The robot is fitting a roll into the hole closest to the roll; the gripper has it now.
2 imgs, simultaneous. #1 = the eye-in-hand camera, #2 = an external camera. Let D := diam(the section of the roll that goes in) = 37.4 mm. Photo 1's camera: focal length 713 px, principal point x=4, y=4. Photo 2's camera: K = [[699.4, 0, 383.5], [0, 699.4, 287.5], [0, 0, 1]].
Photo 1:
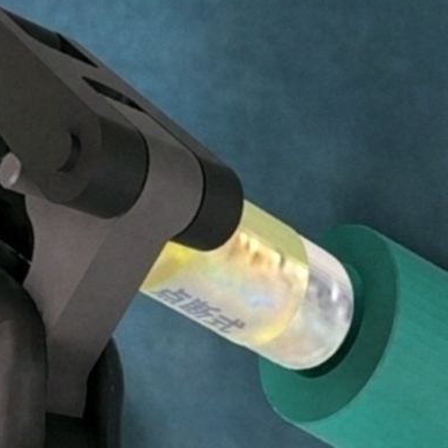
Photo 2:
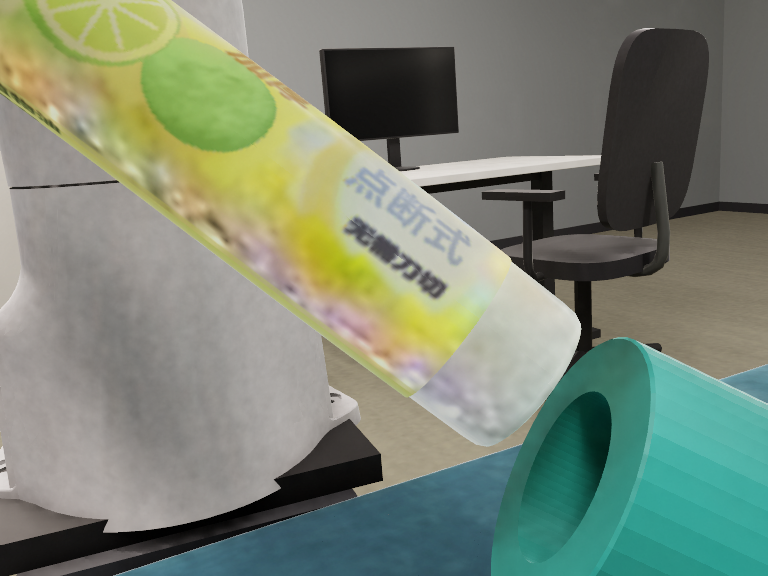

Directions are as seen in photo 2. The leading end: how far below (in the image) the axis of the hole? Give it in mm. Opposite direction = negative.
-15.1

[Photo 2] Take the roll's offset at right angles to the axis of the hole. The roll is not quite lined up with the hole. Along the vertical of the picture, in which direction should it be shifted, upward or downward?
Downward

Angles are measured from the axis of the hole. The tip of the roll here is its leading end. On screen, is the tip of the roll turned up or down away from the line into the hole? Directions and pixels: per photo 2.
down

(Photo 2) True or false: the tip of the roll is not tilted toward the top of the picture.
True
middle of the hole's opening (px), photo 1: x=321, y=317
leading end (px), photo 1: x=307, y=309
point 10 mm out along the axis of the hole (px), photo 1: x=294, y=302
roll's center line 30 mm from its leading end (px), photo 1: x=231, y=267
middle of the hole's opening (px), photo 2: x=561, y=474
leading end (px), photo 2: x=530, y=382
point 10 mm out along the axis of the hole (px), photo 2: x=519, y=454
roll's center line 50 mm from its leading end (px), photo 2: x=344, y=242
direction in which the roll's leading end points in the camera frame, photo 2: [0.80, 0.60, 0.03]
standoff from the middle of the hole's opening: 14.5 mm
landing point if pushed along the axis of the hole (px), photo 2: x=589, y=410
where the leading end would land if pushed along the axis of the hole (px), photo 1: x=348, y=333
